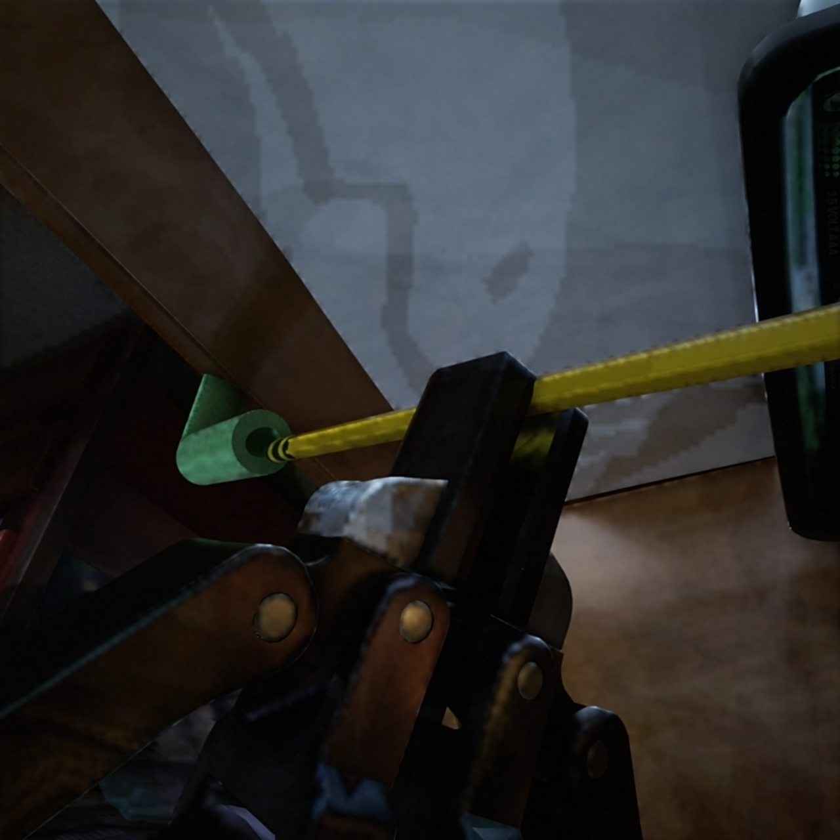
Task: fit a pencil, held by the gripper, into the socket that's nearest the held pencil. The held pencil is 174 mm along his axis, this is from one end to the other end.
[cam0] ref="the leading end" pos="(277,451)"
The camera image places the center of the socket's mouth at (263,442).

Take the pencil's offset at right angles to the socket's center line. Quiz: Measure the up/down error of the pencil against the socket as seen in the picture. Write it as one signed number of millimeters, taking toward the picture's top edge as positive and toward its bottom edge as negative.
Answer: -3.7 mm

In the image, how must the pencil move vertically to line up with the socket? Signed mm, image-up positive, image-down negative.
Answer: +3.7 mm

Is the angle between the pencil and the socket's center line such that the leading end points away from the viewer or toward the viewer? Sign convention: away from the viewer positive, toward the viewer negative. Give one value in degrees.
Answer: -1

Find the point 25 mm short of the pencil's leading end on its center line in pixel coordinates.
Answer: (320,442)

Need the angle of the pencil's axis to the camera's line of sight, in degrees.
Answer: 25

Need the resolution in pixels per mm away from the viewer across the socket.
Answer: 3.3

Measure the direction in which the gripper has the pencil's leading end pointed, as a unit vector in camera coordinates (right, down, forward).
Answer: [-0.59, 0.13, 0.79]

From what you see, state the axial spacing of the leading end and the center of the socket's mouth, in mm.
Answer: 7.6

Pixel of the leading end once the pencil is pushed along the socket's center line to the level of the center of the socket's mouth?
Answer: (266,454)

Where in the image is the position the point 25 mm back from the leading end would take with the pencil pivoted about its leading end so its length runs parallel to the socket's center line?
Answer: (318,442)
